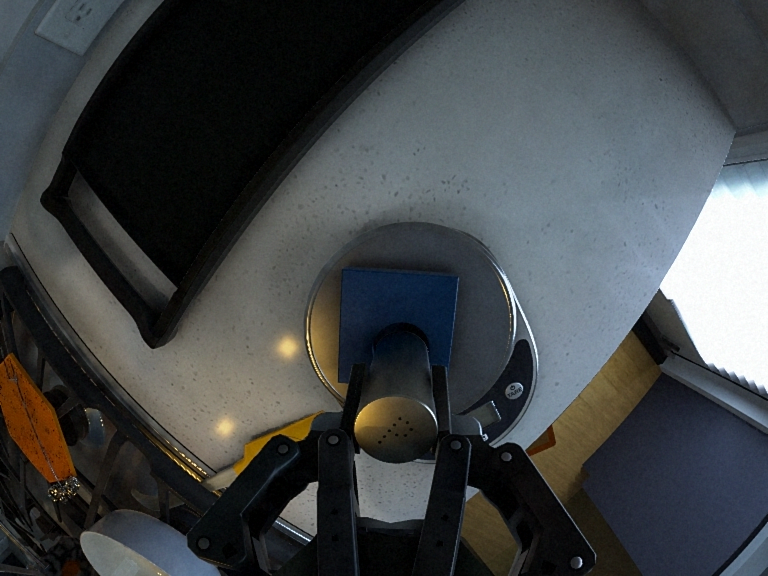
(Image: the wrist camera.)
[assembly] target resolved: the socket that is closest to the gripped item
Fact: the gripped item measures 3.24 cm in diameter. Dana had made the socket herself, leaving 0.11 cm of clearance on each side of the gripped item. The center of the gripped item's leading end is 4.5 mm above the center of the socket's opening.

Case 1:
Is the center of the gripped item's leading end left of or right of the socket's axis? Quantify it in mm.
left, 0.3 mm
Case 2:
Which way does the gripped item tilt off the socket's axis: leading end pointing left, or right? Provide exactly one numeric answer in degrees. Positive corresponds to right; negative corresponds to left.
3
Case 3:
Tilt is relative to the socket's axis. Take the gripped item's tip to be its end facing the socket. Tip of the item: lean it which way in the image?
Left
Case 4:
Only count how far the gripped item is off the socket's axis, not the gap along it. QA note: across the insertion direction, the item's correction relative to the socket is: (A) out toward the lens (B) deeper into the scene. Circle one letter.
A
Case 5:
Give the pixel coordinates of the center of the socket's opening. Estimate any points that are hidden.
(401, 350)
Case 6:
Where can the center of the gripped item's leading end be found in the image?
(401, 356)
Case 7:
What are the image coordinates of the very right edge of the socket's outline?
(429, 347)
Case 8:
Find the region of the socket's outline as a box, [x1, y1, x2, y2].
[372, 322, 429, 376]
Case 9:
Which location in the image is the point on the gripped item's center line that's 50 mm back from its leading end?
(398, 394)
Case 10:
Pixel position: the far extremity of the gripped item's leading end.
(403, 381)
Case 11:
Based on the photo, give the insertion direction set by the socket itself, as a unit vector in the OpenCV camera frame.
[0.02, -0.15, 0.99]
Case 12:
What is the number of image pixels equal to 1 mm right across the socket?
1.7
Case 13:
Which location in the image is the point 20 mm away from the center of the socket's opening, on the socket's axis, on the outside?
(402, 362)
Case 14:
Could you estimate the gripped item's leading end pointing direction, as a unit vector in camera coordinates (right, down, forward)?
[0.07, -0.16, 0.98]
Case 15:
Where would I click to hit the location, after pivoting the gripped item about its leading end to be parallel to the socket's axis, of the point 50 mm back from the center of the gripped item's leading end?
(404, 394)
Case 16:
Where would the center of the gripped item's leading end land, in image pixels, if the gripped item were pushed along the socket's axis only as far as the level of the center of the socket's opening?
(401, 354)
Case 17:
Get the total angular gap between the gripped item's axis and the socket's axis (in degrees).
3°
